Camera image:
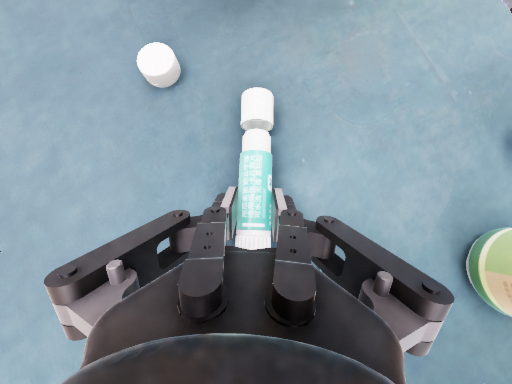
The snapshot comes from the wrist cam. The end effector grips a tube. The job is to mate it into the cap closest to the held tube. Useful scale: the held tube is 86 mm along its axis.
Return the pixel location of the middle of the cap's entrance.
[256, 126]
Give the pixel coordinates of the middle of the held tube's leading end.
[256, 134]
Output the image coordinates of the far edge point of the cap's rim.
[256, 132]
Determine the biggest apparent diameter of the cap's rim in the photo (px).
28
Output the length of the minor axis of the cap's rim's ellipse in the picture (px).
12
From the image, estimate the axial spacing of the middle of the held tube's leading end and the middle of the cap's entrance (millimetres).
7.5
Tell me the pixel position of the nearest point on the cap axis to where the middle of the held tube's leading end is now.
[256, 135]
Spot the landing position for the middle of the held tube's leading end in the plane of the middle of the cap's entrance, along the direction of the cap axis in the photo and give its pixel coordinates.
[257, 124]
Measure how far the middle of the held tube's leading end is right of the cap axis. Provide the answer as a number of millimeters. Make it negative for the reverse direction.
0.1
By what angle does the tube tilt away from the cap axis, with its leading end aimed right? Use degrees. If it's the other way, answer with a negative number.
1
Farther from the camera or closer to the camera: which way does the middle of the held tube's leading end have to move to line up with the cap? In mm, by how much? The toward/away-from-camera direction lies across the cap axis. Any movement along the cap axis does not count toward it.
2.8 mm farther
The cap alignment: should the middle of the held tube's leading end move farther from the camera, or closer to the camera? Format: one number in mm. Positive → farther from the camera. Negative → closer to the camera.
2.8
